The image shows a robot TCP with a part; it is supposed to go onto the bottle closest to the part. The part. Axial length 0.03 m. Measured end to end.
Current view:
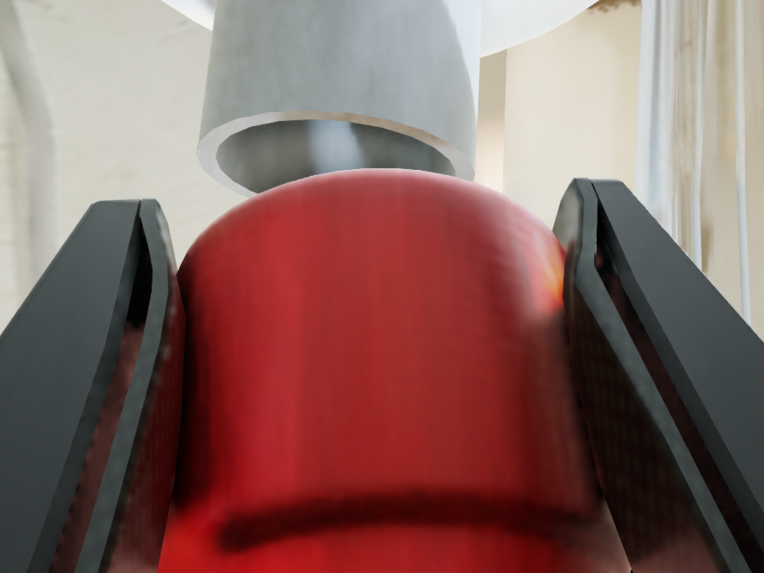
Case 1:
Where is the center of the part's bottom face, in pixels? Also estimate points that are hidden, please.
(373, 288)
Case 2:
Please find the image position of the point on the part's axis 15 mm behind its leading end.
(383, 482)
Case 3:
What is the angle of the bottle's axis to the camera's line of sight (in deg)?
68
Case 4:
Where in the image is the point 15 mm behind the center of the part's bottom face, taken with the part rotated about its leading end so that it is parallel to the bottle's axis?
(358, 501)
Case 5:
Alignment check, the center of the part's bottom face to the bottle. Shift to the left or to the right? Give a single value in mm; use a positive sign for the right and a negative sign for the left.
-3.5
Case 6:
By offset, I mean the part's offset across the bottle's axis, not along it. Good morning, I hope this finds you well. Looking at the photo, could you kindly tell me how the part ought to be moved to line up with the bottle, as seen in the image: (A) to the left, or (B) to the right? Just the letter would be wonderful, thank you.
A
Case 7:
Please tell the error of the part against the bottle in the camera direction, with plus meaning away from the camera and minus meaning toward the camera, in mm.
-6.3 mm
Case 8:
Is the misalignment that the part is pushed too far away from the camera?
No
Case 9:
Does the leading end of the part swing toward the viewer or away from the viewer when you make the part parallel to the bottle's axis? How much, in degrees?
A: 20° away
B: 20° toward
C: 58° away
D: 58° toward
B
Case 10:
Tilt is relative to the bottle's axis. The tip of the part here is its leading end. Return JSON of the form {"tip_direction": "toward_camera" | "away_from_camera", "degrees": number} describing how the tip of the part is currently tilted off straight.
{"tip_direction": "away_from_camera", "degrees": 20}
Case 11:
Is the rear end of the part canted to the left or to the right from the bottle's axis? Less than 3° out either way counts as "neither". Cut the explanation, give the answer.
right
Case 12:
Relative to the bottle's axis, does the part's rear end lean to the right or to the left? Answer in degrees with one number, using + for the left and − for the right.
-5
